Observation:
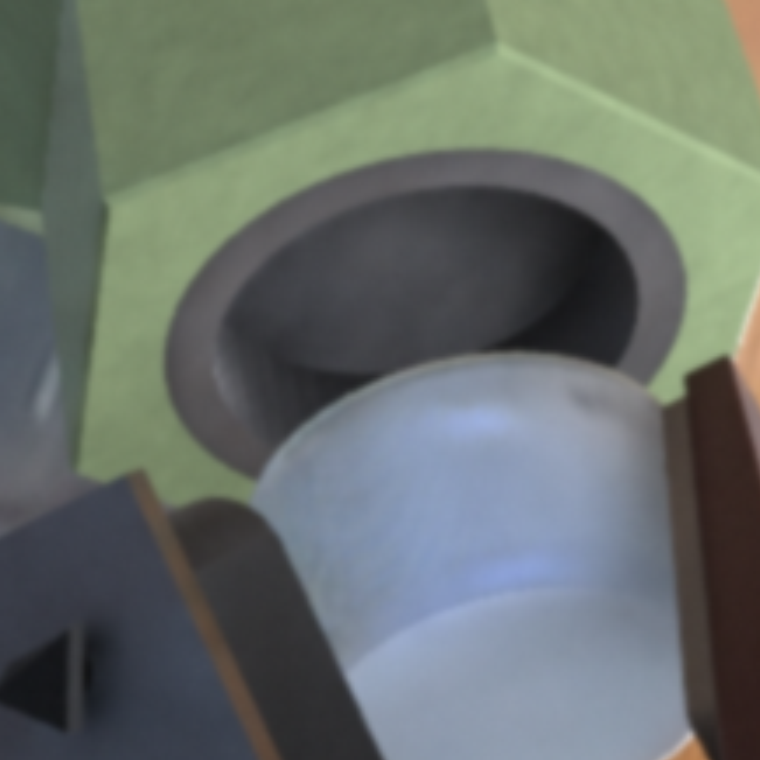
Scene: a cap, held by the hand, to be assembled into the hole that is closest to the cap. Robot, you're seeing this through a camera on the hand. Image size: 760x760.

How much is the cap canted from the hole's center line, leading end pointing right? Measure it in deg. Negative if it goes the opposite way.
0
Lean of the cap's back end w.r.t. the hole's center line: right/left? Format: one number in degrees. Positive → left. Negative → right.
0
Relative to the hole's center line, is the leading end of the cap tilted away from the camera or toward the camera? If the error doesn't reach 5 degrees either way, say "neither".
neither
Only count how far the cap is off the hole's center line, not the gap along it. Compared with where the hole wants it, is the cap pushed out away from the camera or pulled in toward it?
Pulled in
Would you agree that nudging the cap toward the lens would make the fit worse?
Yes
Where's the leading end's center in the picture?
(468, 502)
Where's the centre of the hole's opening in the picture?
(429, 336)
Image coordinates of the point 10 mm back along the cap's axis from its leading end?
(495, 619)
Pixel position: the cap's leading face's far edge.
(497, 628)
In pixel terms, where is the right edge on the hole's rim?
(638, 286)
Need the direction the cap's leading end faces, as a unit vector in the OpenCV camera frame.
[-0.21, -0.68, 0.70]
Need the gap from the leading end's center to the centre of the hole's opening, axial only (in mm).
19.9
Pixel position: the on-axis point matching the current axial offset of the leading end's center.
(478, 547)
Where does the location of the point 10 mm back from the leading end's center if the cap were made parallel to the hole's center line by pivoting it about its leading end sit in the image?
(495, 620)
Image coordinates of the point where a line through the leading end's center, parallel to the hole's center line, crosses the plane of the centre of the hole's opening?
(418, 290)
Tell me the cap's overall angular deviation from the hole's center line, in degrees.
1
